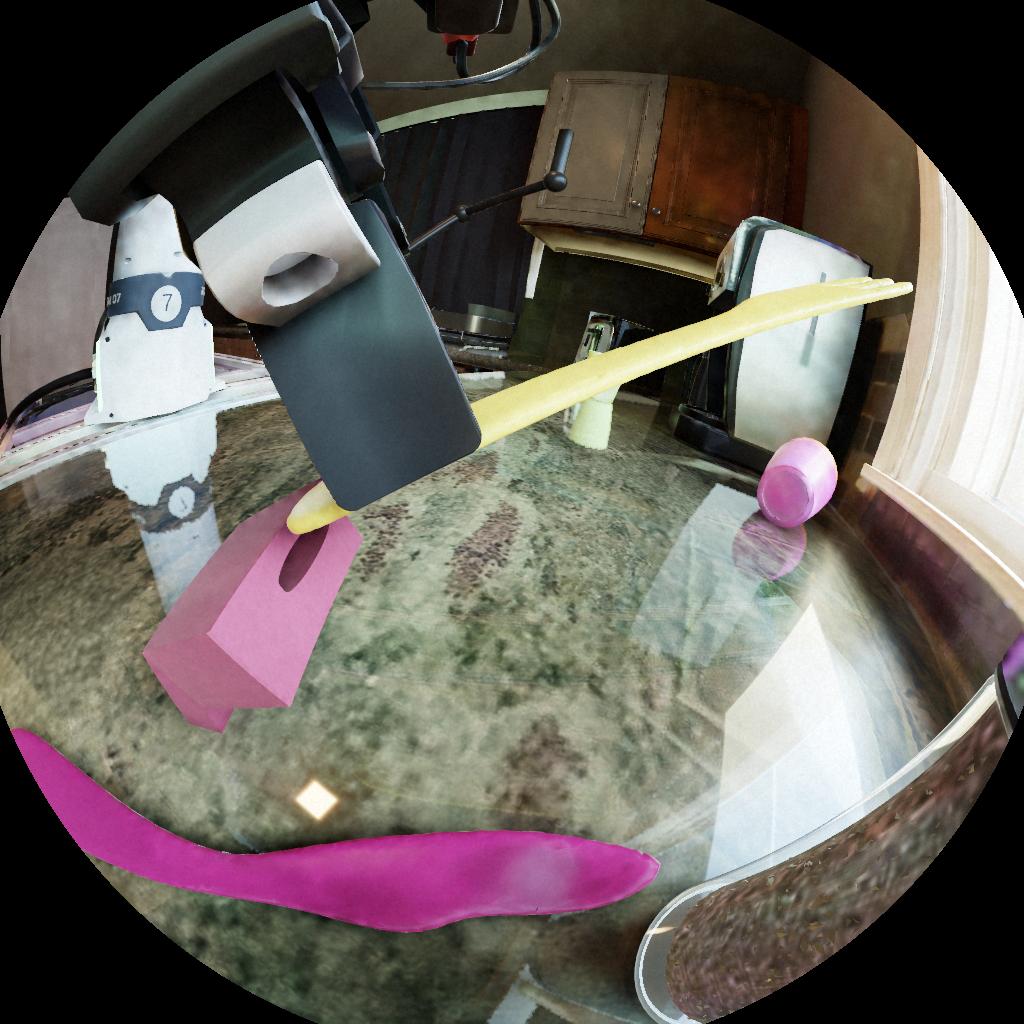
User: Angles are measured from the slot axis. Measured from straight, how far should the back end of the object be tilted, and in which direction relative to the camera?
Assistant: 7°, toward the camera
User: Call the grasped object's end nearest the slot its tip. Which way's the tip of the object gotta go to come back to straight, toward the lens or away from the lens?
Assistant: Away
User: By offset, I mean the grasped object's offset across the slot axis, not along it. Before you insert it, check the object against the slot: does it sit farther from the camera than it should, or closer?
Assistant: Closer
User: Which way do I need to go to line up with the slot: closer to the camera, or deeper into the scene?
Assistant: Deeper into the scene.
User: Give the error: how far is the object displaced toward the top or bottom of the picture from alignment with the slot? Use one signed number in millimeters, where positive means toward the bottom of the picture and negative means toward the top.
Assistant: -7.1 mm
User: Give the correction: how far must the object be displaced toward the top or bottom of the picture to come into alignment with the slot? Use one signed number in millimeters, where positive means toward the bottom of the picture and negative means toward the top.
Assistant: +7.1 mm
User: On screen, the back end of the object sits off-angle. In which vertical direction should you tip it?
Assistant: Down
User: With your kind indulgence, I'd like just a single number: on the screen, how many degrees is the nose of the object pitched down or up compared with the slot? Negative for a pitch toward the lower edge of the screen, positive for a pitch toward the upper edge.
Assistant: -3°
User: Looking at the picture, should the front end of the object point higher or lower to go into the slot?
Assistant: higher
